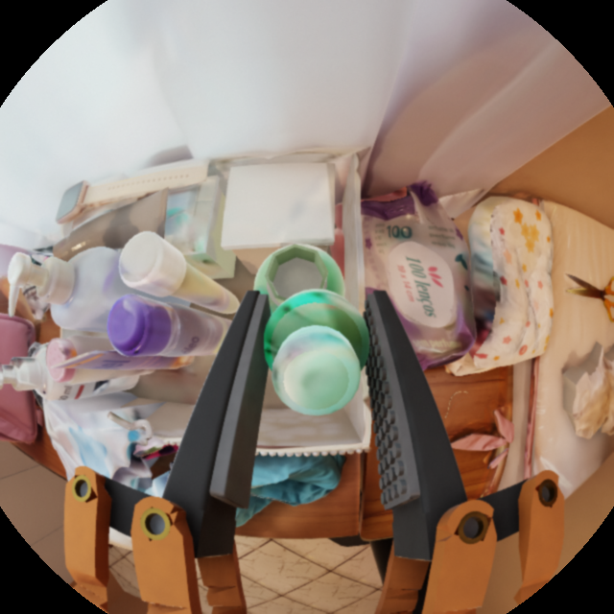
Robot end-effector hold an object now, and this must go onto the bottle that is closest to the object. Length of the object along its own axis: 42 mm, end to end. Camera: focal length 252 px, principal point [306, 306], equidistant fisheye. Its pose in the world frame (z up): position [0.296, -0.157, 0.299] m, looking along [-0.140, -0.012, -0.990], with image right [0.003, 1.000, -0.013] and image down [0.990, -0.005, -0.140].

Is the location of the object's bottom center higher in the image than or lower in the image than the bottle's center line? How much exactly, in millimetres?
lower, 27.0 mm
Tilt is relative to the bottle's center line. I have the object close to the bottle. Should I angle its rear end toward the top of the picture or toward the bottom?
Top
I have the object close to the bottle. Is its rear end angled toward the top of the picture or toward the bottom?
Bottom
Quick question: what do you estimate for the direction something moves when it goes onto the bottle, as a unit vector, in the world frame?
[0.00, 0.00, -1.00]
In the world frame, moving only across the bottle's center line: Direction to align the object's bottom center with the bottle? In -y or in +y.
-y
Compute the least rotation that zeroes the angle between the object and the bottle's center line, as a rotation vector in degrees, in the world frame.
[-2, -15, 0]
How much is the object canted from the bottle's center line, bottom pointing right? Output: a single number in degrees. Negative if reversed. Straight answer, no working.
1
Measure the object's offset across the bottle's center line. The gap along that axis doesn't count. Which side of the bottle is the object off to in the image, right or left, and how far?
Right, 8.2 mm
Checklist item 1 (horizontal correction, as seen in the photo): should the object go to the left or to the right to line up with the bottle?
Left
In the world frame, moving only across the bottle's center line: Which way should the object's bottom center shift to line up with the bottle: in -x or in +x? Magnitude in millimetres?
-x, 27.0 mm
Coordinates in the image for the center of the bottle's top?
[296, 273]
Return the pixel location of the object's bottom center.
[316, 334]
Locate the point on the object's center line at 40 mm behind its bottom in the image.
[316, 377]
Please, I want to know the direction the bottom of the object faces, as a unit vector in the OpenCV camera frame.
[0.04, -0.13, 0.99]
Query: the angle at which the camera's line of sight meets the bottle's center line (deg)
16°
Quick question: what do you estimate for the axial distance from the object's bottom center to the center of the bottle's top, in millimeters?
14.1 mm
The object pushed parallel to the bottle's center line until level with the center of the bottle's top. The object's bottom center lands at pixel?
[315, 335]
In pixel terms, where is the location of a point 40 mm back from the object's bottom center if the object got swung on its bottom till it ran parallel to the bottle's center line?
[321, 328]
